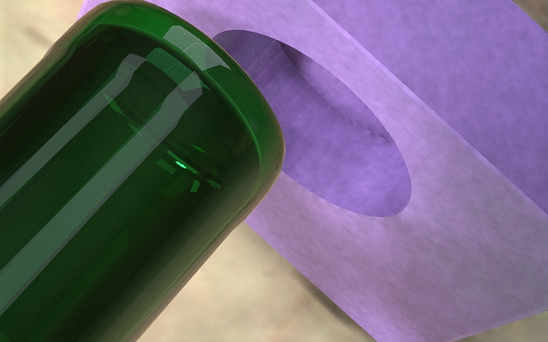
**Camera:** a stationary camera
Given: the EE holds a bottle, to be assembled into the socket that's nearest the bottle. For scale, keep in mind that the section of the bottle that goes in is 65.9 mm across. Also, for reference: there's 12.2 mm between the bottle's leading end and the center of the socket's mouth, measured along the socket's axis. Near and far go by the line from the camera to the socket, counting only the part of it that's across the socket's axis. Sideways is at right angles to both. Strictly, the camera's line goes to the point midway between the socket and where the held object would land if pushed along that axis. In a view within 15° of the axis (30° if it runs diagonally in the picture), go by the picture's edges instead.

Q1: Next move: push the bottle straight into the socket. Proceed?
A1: Not yet. Move the bottle 29.0 mm right and 1.9 mm farther from the camera. Then guide it straight in.
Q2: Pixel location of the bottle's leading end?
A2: (197, 82)
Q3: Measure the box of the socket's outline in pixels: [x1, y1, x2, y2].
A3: [205, 29, 410, 216]
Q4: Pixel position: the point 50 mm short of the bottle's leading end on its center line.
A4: (69, 218)
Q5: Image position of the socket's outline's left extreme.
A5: (210, 40)
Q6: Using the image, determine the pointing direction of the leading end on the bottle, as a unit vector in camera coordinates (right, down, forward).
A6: [0.61, -0.70, 0.37]
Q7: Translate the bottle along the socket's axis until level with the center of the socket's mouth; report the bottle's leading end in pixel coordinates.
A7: (226, 51)
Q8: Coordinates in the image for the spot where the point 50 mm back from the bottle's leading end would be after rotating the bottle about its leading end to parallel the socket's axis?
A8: (69, 218)
